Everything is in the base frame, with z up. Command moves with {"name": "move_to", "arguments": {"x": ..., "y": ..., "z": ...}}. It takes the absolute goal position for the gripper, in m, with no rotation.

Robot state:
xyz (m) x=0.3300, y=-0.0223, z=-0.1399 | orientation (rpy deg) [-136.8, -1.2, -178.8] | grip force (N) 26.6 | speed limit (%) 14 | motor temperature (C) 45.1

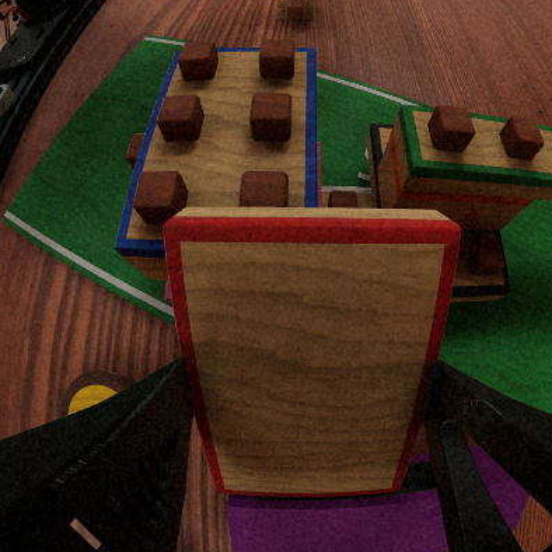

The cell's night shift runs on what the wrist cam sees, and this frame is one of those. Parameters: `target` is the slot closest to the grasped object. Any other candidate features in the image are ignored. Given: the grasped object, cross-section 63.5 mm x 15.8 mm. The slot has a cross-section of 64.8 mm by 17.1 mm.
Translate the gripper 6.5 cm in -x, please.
{"name": "move_to", "arguments": {"x": 0.2650, "y": -0.0223, "z": -0.1399}}
